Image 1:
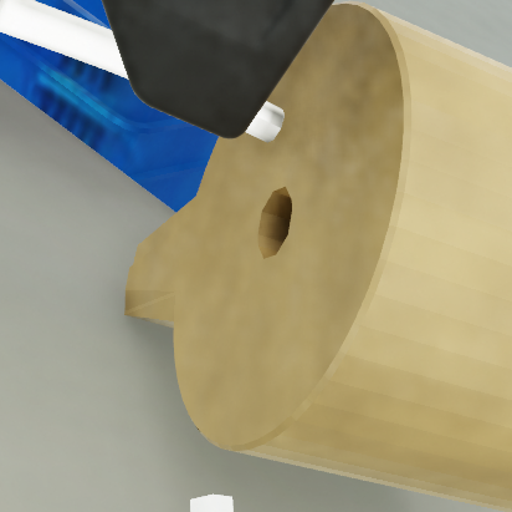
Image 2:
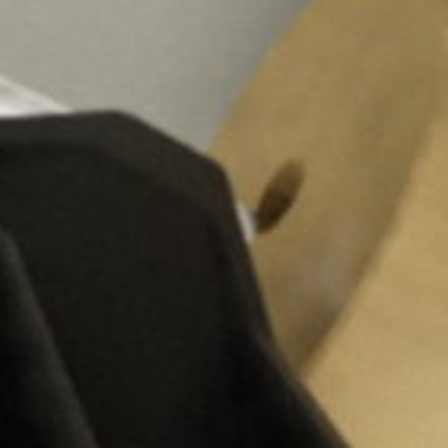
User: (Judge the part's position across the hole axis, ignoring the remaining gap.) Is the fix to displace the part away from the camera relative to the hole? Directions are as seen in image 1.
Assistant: Yes

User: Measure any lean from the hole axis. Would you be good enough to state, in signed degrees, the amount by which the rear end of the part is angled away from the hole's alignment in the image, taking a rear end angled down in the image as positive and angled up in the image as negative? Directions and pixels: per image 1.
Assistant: -2°

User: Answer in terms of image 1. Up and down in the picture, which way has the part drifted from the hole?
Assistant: Up

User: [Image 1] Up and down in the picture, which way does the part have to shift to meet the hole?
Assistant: Down

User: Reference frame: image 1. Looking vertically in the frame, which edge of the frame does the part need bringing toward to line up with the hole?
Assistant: The bottom edge
